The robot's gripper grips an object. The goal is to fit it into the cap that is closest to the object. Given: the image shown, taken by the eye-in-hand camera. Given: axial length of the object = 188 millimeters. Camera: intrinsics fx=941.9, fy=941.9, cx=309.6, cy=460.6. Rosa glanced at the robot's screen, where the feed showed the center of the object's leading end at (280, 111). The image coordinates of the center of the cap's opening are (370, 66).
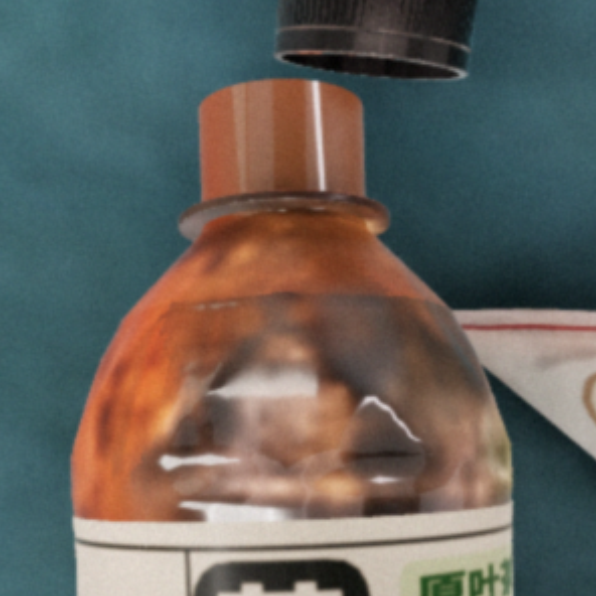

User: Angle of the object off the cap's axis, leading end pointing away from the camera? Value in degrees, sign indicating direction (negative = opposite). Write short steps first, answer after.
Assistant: If it were straight, the object would be seen about 87° from end-on
It's seen about 70° from end-on
Its back end leans 87 - 70 = 17° towards the camera, so its leading end points away from the camera
Answer: 17

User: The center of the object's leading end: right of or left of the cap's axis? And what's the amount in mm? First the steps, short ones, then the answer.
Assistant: Leading end at (280, 111), cap at (370, 66)
Gap along the axis ≈ 7.8 mm
Pushed straight in, it lands at (285, 56)
Its miss has a component of 85.6 px left
Scale that way ≈ 6.58 px/mm
Offset = 85.6 / 6.58 = 13.0 mm
Answer: Left, 13.0 mm

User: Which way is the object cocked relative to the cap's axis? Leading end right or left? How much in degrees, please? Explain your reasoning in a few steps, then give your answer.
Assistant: Leading end at (280, 111)
50 mm back along its center line: (291, 437)
If it were straight, that would be at (255, 425)
The difference has a component of 39.5 px right
At about 6.21 px/mm, that's 39.5 / 6.21 = 6.4 mm
Its back end leans asin(6.4 / 50) = 7° that way, so its leading end points left
Answer: Left, 7°

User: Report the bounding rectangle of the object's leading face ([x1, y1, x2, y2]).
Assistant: [198, 78, 362, 138]

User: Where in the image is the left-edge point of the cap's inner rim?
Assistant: (281, 57)

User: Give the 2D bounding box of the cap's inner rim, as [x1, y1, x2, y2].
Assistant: [282, 53, 460, 78]

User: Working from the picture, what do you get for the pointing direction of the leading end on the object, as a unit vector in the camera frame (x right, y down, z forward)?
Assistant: [-0.03, -1.00, -0.01]
